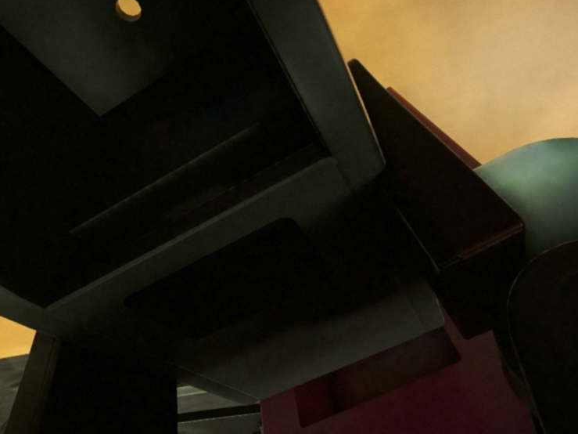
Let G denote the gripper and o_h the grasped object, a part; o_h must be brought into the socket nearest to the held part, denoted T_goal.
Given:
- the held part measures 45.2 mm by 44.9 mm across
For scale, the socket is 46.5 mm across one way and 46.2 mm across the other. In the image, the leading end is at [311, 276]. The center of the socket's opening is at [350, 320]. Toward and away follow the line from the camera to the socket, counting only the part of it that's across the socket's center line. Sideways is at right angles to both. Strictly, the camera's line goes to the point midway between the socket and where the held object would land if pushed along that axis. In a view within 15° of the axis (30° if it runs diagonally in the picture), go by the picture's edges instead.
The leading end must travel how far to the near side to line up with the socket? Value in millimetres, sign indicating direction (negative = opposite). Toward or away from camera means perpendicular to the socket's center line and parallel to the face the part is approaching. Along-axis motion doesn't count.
-5.8

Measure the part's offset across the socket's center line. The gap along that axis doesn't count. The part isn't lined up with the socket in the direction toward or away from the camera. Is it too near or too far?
Too near

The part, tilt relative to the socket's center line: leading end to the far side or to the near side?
far side

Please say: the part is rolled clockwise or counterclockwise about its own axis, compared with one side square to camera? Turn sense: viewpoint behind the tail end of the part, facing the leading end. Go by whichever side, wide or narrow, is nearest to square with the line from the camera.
clockwise

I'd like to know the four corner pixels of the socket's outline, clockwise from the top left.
[277, 294], [389, 234], [462, 359], [300, 429]

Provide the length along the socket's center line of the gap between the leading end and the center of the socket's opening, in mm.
31.4 mm

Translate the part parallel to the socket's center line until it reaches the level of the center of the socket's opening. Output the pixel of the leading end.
[362, 332]

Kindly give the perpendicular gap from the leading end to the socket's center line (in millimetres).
5.8 mm
